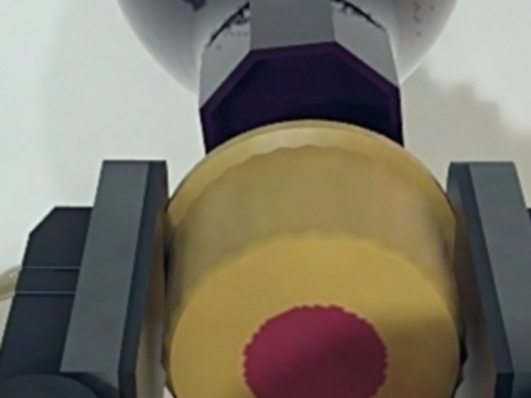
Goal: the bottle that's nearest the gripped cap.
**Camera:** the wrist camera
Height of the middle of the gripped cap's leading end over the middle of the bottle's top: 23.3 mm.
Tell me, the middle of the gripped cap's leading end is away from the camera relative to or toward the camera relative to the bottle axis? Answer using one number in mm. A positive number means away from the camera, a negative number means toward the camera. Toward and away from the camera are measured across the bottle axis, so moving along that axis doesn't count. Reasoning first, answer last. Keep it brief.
Leading end at (308, 256), bottle at (303, 137)
Gap along the axis ≈ 23.3 mm
Pushed straight on, it lands at (302, 155)
Its miss has a component of 18.1 px away from the camera
Scale that way ≈ 7.24 px/mm
Offset = 18.1 / 7.24 = 2.5 mm
Answer: +2.5
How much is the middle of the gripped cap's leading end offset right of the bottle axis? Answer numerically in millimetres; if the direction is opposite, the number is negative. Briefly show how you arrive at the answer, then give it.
Leading end at (308, 256), bottle at (303, 137)
Gap along the axis ≈ 23.3 mm
Pushed straight on, it lands at (302, 155)
Its miss has a component of 2.3 px left
Scale that way ≈ 8.18 px/mm
Offset = 2.3 / 8.18 = 0.3 mm
Answer: -0.3
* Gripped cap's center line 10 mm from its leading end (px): (311, 307)
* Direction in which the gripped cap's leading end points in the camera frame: [-0.04, -0.50, 0.87]
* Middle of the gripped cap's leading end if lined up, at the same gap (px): (309, 236)
